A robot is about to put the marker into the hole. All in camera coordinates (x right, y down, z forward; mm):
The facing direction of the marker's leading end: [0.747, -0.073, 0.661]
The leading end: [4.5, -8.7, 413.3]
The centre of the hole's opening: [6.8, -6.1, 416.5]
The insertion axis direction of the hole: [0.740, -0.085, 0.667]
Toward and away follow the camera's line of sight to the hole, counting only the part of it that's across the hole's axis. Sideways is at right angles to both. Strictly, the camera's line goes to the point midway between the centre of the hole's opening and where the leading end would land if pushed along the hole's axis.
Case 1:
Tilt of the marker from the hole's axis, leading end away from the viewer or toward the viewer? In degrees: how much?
1° toward
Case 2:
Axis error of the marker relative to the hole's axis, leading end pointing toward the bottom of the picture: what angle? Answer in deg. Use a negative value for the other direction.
+1
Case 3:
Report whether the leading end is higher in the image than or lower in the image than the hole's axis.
higher
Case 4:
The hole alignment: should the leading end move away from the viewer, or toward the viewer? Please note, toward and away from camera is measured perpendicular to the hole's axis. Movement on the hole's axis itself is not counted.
away
